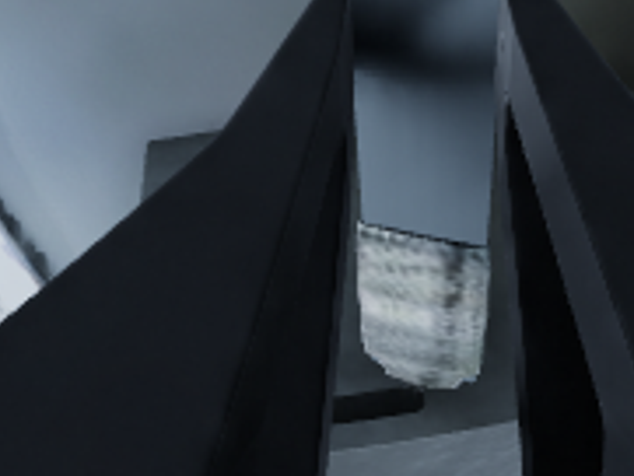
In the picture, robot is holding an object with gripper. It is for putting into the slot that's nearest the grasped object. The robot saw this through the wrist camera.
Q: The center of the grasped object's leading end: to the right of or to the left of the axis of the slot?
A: Right

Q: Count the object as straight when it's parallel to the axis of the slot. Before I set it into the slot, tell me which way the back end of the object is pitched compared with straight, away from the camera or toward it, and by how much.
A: Toward the camera by 3°

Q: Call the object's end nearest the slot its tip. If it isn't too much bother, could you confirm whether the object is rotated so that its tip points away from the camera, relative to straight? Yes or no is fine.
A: Yes

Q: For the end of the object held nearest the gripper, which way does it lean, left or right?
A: right

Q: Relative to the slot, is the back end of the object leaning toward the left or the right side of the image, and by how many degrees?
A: Toward the right side, 9 degrees

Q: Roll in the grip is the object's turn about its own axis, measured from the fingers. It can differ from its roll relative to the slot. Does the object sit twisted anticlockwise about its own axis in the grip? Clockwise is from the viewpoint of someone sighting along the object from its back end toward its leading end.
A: No

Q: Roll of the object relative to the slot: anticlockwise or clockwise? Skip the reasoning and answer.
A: Clockwise

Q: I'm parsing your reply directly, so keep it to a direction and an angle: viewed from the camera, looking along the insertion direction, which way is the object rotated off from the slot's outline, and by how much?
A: clockwise 22°
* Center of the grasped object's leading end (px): (421, 380)
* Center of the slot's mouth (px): (356, 407)
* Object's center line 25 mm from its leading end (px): (422, 304)
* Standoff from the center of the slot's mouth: 3 mm
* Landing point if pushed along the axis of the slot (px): (424, 388)
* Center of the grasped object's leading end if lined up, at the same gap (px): (352, 400)
